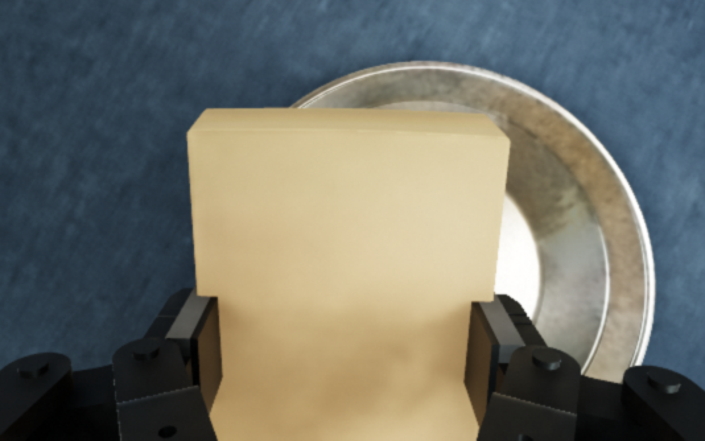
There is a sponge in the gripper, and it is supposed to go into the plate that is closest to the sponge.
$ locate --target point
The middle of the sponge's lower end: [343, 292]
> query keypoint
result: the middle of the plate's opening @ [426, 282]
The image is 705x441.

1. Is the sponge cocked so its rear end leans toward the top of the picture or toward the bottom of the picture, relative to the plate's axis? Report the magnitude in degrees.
Down, 19°

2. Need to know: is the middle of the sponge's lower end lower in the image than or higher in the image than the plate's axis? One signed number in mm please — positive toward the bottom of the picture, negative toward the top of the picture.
-0.9

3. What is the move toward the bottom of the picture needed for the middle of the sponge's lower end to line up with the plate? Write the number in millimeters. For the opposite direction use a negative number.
0.9

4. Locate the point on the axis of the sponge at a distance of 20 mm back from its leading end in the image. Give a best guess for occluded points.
[343, 334]

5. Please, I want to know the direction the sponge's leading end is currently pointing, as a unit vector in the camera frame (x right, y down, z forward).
[0.03, -0.31, 0.95]

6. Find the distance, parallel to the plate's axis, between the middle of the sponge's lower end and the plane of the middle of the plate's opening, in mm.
Unclear when looking along the axis: about 10 to 30 mm. A side view would settle it.

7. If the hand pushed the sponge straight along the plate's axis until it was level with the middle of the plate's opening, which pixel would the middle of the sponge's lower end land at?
[344, 279]

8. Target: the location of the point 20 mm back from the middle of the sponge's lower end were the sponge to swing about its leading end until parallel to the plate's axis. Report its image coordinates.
[342, 308]
